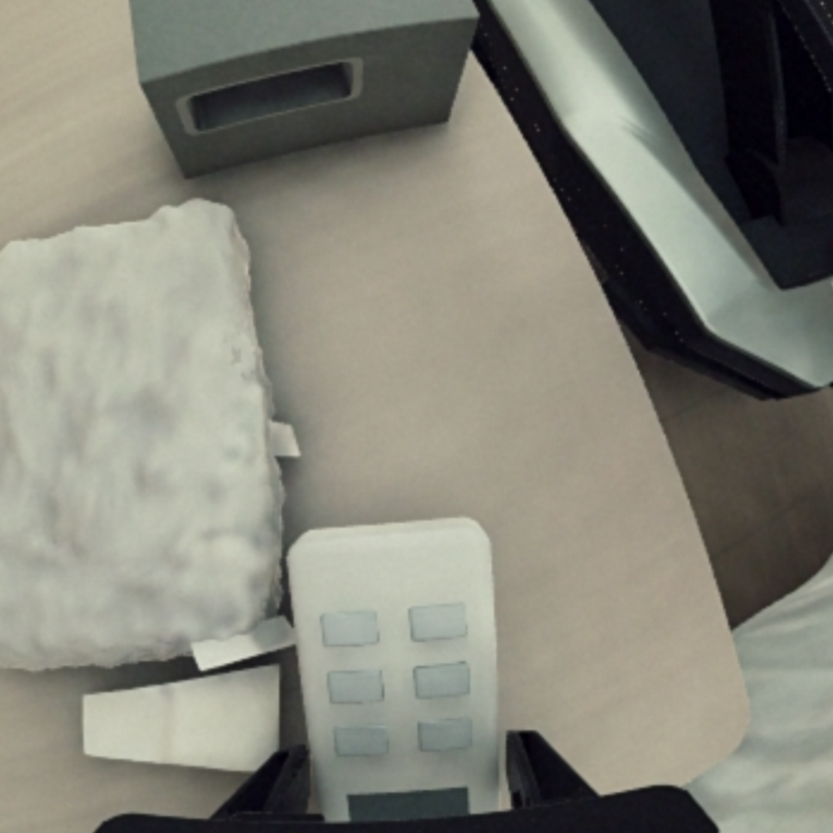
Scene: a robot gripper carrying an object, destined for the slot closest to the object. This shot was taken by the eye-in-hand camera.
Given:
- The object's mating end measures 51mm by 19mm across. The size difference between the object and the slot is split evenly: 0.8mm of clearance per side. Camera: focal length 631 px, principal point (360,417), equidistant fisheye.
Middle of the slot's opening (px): (271,96)
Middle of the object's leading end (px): (386,527)
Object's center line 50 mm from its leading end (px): (401,704)
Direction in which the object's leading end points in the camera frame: [-0.09, -1.00, 0.02]
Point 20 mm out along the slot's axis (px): (284,146)
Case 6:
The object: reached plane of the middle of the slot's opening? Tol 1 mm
No
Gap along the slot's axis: 135.6 mm
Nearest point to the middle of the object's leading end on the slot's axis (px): (384,526)
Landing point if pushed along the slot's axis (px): (270,84)
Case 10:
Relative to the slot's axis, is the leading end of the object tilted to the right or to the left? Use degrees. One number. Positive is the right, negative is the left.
10
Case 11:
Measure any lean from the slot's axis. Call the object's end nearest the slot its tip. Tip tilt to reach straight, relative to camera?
4° away from the camera.
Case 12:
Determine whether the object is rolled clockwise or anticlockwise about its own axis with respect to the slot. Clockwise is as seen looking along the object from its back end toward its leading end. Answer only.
Anticlockwise
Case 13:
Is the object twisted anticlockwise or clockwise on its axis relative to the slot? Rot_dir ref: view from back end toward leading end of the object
Anticlockwise
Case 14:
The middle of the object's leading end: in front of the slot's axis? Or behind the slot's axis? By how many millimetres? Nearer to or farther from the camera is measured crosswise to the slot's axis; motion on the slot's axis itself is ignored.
In front, 6.3 mm
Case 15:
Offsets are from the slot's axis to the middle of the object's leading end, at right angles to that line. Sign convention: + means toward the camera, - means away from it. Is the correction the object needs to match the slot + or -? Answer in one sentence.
The correction is -.
